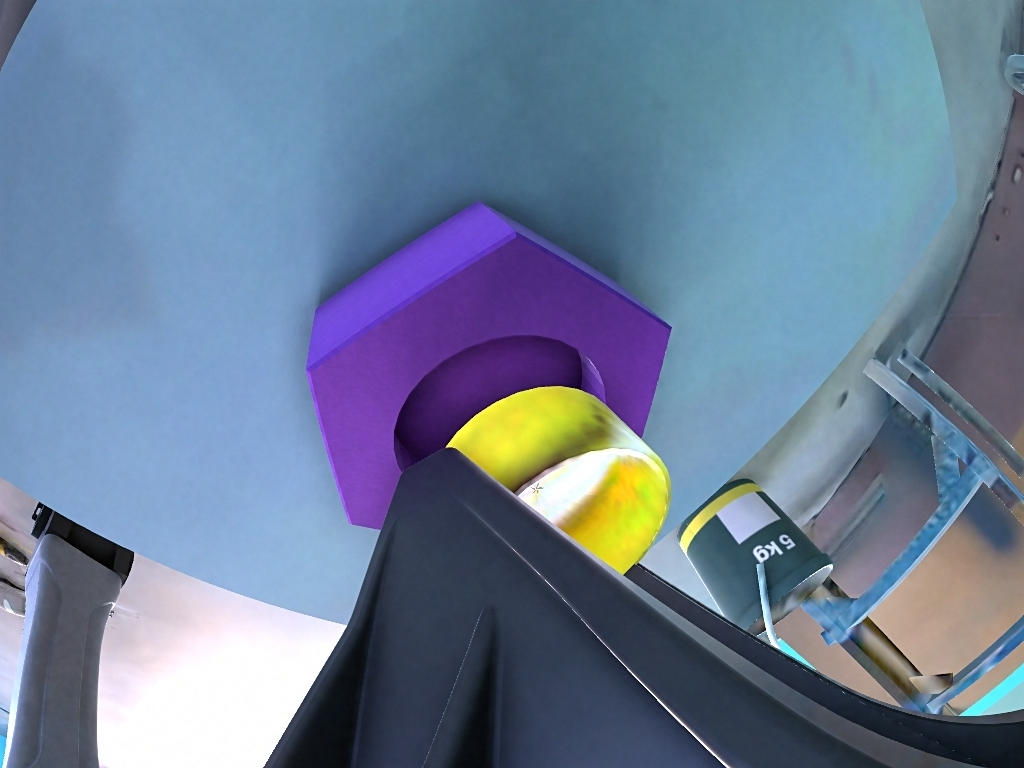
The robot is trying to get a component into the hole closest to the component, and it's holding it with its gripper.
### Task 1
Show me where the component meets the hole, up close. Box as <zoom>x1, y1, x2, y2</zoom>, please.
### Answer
<zoom>250, 210, 700, 660</zoom>
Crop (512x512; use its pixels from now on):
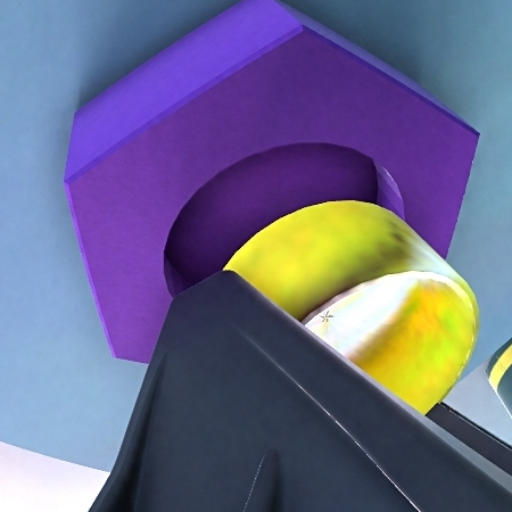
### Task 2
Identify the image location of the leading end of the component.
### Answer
(318, 307)
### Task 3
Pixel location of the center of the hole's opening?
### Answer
(290, 254)
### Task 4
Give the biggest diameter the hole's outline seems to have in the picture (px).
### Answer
251
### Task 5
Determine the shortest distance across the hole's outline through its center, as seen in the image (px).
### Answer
183
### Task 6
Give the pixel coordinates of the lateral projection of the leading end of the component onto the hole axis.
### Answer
(301, 279)
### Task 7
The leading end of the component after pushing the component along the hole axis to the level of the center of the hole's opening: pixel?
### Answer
(307, 283)
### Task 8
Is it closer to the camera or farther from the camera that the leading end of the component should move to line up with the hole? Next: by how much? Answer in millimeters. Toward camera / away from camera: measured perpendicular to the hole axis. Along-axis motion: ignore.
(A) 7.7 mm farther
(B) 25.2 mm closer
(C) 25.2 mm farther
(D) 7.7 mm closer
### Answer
D
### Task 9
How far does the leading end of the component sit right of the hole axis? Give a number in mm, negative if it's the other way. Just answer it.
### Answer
0.6
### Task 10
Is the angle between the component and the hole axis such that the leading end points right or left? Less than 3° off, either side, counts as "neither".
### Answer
Left
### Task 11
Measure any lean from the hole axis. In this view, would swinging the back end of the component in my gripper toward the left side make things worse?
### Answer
No
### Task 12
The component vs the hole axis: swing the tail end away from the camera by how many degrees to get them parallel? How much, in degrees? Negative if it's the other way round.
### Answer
7
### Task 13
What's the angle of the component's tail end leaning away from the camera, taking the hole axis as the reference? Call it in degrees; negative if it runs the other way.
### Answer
-7
